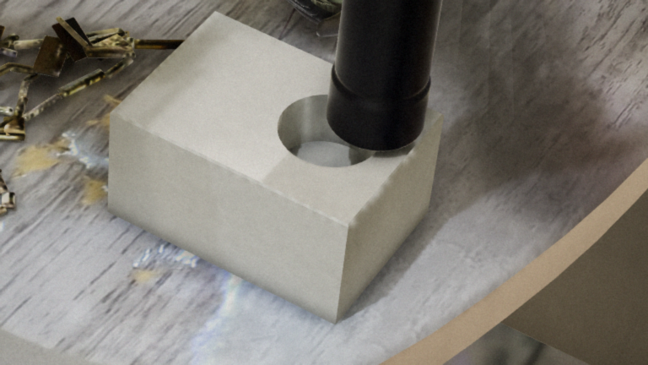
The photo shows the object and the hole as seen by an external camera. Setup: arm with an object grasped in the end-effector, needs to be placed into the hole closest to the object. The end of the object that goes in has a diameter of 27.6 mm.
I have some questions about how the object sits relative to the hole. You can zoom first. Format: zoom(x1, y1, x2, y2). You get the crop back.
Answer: zoom(180, 0, 540, 360)
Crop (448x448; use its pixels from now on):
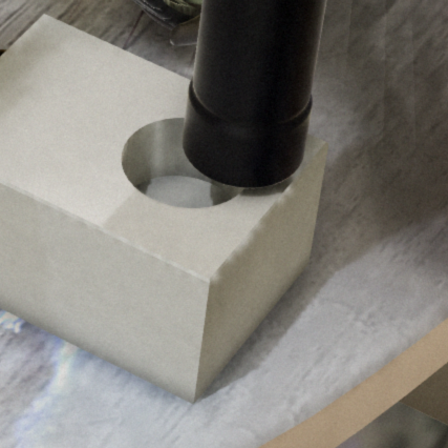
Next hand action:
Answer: Shift the object 12.0 mm left and 4.0 mm toward the camera. Then guide it straight in.
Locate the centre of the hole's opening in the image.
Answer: (187, 162)
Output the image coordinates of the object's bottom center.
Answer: (242, 147)
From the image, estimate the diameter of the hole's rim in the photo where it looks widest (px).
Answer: 131
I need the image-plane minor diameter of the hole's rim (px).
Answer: 89
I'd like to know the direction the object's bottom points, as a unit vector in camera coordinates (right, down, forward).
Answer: [-0.09, 0.72, 0.69]
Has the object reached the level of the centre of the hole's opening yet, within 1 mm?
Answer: No
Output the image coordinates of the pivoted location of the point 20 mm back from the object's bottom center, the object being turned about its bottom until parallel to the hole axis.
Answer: (252, 80)
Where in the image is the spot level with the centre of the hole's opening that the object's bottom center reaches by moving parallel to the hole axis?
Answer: (241, 157)
